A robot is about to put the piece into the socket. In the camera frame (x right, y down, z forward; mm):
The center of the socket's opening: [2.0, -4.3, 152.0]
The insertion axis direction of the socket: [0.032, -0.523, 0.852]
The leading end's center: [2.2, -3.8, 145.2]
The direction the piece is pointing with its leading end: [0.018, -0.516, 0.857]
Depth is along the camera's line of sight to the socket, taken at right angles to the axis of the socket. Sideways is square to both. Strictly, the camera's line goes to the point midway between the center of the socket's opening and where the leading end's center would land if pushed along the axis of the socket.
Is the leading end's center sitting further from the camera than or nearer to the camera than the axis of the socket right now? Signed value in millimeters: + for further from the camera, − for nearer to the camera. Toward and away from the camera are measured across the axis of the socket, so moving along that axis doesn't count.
-3.1

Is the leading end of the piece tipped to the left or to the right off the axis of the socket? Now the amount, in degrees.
1 degree left

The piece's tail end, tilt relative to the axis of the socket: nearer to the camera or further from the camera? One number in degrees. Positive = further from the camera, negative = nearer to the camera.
-1
